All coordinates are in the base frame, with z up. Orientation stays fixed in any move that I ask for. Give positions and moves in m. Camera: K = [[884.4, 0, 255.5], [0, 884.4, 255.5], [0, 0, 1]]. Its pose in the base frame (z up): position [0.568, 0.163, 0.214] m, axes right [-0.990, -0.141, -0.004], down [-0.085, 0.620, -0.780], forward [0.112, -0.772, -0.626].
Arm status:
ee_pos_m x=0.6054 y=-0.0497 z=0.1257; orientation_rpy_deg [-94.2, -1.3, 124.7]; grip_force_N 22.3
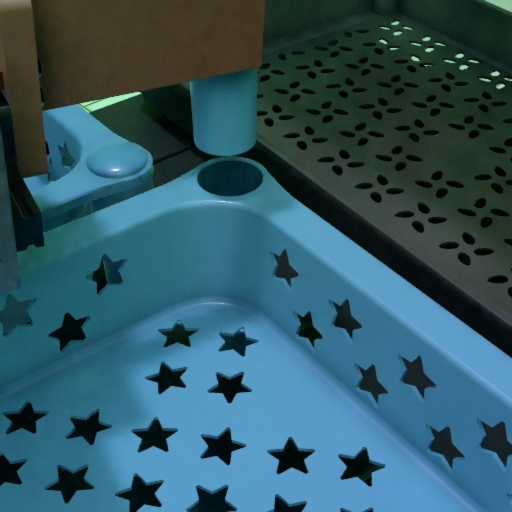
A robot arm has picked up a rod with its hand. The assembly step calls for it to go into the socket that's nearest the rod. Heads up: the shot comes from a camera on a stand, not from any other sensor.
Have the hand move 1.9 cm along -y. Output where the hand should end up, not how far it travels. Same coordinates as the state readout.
x=0.6054 y=-0.0687 z=0.1257
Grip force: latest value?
22.3 N
